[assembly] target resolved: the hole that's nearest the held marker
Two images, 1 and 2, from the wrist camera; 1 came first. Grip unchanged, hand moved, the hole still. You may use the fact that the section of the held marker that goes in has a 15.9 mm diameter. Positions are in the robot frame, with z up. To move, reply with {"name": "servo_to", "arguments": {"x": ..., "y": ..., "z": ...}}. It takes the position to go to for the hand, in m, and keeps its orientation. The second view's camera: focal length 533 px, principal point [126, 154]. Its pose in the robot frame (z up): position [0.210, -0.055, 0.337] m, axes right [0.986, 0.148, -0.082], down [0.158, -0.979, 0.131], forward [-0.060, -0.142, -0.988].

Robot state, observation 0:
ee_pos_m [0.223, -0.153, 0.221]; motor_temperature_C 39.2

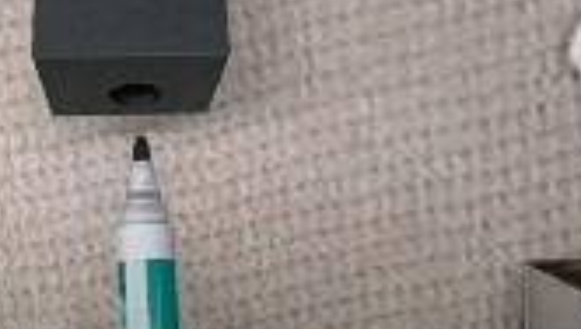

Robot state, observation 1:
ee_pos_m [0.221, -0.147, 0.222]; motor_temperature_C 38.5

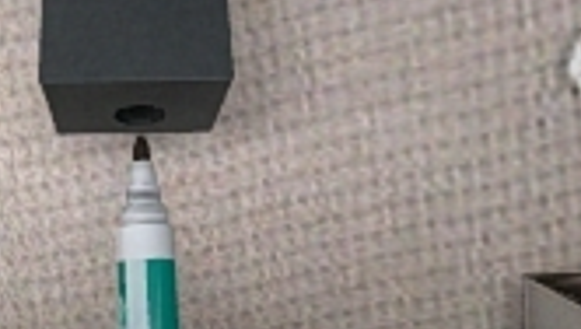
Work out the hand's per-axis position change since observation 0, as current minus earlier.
[-0.002, 0.006, 0.001]
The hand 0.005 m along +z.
{"name": "servo_to", "arguments": {"x": 0.221, "y": -0.147, "z": 0.227}}
